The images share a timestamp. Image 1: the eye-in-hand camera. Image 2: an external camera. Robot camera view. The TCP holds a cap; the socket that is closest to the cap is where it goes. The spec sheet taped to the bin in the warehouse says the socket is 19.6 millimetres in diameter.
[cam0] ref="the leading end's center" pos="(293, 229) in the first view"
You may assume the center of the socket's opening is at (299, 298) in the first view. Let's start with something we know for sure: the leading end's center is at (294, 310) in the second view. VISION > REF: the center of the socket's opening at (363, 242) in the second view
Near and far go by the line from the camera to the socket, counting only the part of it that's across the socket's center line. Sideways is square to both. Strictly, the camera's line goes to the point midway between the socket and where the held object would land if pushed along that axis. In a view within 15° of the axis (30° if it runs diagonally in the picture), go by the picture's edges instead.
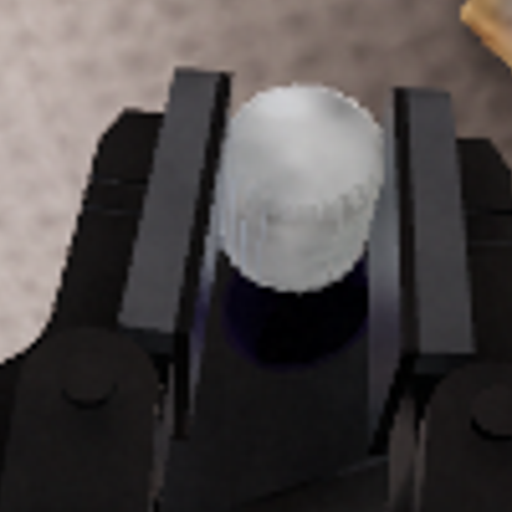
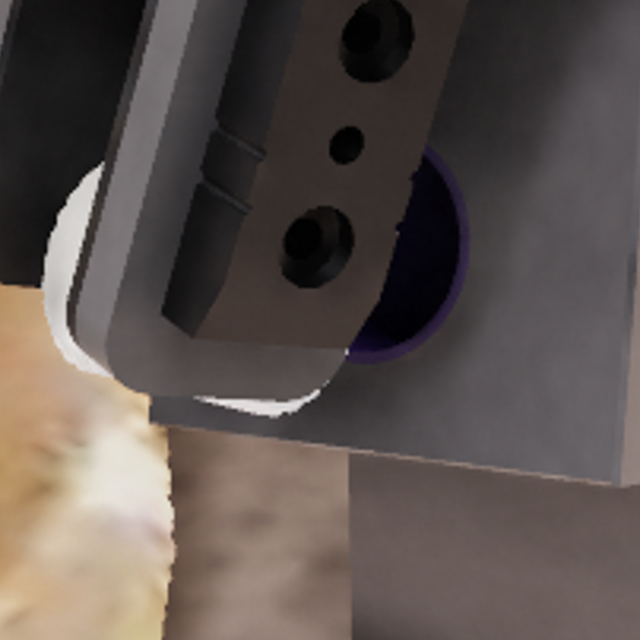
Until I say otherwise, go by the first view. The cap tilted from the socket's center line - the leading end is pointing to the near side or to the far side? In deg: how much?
15° to the far side
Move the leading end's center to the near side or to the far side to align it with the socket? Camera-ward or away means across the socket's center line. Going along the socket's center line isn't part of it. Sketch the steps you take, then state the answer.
The first view: leading end at (293, 229), socket at (299, 298)
The second view: leading end at (294, 310), socket at (363, 242)
Let g be the gap along the axis, d the offset away from the first view's camera, and s the offset to the right in the first view
s ≈ 3.7 mm
In the first view it looks 8.3 mm out along the axis: 0.58 g + 0.81 d - 0.02 s = 8.3
In the second view it looks 6.2 mm across the axis (down is positive): 0.99 d + 0.14 s = 6.2
Solving: g = 6.4 mm, d = 5.7 mm
So: Near side
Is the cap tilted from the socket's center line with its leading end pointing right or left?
Left
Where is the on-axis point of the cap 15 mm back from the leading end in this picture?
(302, 168)
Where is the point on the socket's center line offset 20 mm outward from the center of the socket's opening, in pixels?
(249, 212)
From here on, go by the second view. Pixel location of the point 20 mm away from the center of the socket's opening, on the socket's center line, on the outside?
(233, 236)
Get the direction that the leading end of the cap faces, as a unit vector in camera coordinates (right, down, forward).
[0.67, 0.24, 0.70]
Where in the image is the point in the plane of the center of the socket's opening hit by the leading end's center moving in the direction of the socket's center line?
(332, 310)
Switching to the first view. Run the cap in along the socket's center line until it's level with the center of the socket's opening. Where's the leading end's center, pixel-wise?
(307, 254)
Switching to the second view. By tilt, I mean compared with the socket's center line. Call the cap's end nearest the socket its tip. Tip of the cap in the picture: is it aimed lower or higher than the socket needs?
lower
